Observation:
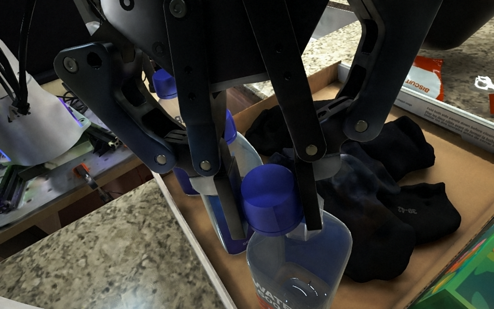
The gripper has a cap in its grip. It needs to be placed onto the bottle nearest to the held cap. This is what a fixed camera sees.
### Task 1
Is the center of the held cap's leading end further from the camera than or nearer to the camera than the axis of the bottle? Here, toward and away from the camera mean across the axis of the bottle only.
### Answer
nearer

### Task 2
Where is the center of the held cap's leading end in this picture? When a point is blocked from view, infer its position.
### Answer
(274, 209)

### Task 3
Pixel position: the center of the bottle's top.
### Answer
(299, 204)

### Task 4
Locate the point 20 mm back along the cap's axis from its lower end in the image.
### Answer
(267, 186)

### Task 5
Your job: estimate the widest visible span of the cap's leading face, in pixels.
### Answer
61 px

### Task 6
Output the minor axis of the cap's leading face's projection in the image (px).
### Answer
52 px

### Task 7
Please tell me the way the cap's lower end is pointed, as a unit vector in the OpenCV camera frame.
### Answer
[0.24, 0.68, 0.69]

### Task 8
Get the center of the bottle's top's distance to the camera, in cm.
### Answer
14.6 cm

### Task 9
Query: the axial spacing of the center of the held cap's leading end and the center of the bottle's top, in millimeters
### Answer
4.5 mm

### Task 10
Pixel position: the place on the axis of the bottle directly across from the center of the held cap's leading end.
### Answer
(299, 199)

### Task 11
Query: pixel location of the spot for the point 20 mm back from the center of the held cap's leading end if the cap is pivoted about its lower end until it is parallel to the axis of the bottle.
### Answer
(271, 185)
